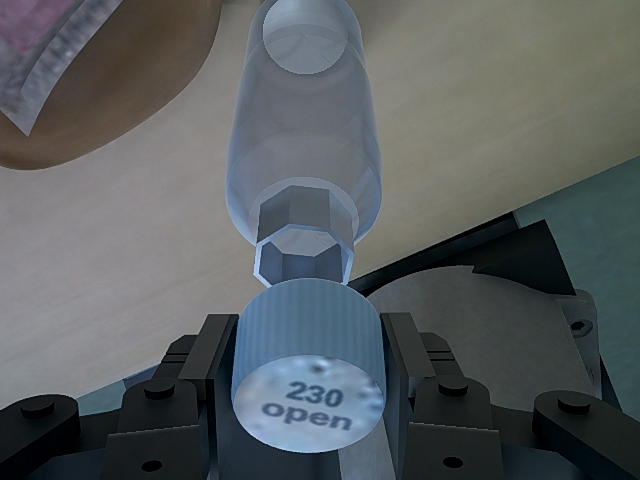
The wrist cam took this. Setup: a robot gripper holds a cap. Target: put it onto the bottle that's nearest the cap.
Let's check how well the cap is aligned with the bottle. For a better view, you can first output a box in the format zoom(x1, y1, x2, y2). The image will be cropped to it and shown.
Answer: zoom(140, 120, 440, 420)
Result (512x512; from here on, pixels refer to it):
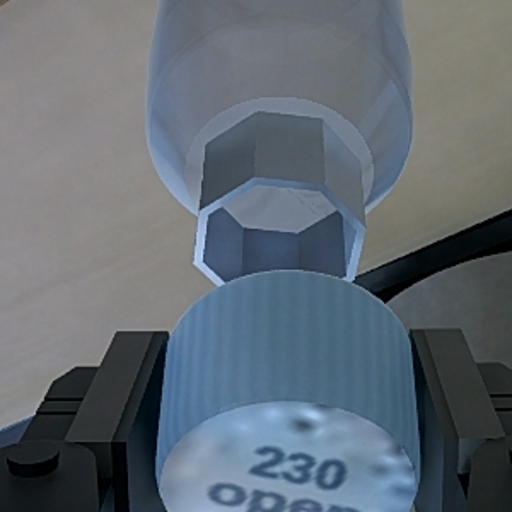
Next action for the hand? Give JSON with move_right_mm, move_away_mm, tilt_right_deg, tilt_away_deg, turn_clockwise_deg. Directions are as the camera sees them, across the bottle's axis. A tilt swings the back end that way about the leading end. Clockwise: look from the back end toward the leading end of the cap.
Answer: {"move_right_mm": -1.6, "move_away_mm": 5.1, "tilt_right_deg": 1, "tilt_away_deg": 1, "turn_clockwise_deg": 0}
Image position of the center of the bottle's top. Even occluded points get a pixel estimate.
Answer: (278, 246)
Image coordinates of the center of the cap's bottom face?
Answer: (289, 360)
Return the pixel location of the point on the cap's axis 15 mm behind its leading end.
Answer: (288, 444)
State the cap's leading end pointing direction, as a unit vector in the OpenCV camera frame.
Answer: [0.00, -0.60, 0.80]
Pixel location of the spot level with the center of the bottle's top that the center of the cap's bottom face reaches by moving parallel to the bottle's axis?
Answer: (289, 221)
